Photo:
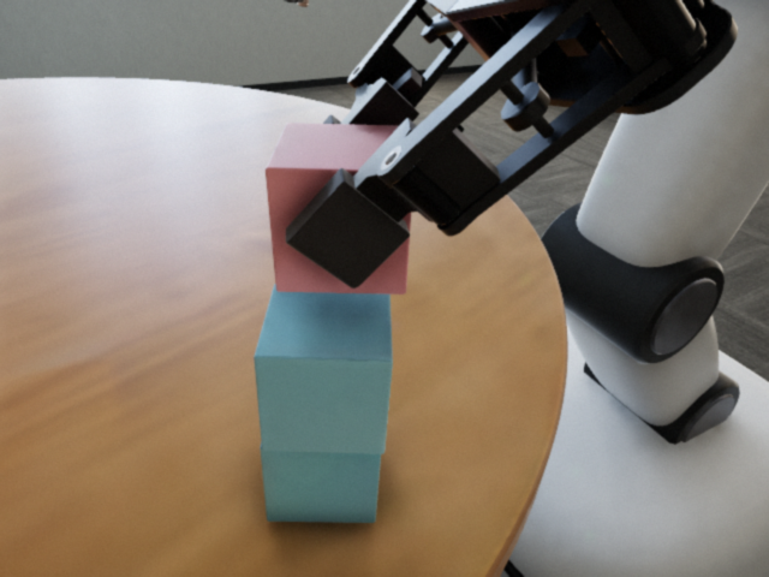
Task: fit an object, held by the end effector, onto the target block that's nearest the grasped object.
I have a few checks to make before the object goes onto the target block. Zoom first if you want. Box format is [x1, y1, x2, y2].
[190, 150, 500, 460]
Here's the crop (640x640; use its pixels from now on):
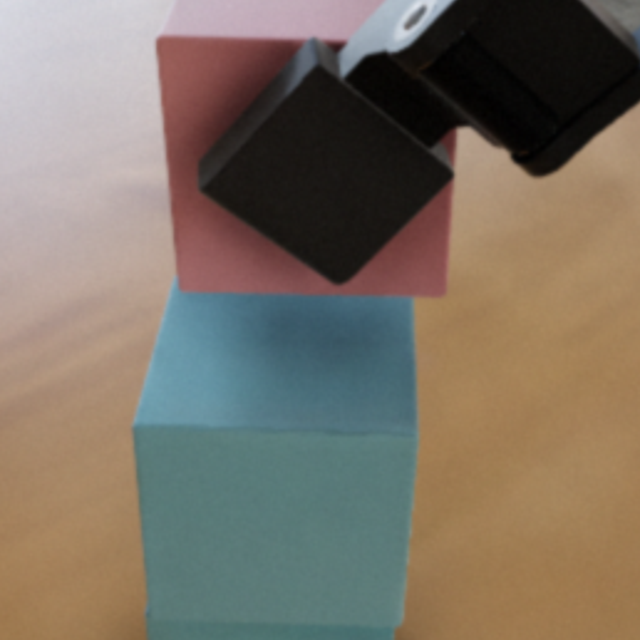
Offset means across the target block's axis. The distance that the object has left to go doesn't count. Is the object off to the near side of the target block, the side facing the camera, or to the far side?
far
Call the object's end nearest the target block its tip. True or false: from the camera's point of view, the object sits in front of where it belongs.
False
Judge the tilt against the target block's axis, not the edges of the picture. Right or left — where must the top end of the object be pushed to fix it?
It must be pushed to the right.
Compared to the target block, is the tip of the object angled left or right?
Right.
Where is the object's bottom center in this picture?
[319, 227]
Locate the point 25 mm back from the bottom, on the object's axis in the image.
[317, 32]
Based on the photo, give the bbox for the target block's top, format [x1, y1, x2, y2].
[128, 270, 421, 438]
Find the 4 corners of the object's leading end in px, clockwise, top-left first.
[212, 167], [438, 172], [447, 300], [177, 294]
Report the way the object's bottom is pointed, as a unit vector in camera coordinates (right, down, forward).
[-0.03, 0.83, 0.55]
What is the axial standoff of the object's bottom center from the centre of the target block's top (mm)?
8 mm
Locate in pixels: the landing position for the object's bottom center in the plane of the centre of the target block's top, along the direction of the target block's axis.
[318, 279]
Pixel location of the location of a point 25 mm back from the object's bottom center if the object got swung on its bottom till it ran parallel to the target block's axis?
[323, 32]
